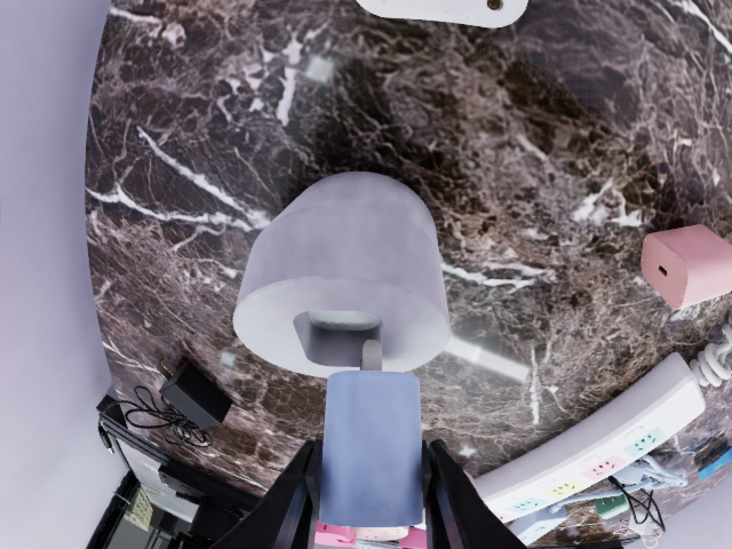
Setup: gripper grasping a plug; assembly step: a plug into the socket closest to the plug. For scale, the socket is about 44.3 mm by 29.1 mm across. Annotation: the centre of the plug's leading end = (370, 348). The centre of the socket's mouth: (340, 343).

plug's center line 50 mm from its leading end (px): (367, 494)
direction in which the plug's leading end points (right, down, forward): [0.02, -0.80, 0.59]
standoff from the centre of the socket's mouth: 1.5 mm
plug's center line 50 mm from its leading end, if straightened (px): (369, 494)
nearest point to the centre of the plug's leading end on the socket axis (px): (340, 347)
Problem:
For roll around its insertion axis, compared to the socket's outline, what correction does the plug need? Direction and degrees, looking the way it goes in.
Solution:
Counterclockwise 5°
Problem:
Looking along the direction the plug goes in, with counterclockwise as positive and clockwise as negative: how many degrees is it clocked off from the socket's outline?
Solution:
-5°
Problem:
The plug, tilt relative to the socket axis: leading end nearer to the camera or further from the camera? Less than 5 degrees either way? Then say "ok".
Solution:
ok
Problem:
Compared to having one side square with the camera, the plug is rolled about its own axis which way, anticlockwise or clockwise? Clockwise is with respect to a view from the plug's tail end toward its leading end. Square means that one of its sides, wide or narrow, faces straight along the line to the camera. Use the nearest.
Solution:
clockwise
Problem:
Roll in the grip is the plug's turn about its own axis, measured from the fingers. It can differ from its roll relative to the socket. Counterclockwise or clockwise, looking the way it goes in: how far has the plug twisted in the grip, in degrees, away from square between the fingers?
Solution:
clockwise, 5 degrees
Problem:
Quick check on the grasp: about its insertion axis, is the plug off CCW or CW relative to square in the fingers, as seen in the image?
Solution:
CW
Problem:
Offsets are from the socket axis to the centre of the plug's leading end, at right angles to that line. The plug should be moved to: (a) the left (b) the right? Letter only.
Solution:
a
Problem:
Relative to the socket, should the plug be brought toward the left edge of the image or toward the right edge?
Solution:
It should be brought toward the left edge.
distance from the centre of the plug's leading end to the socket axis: 10.5 mm
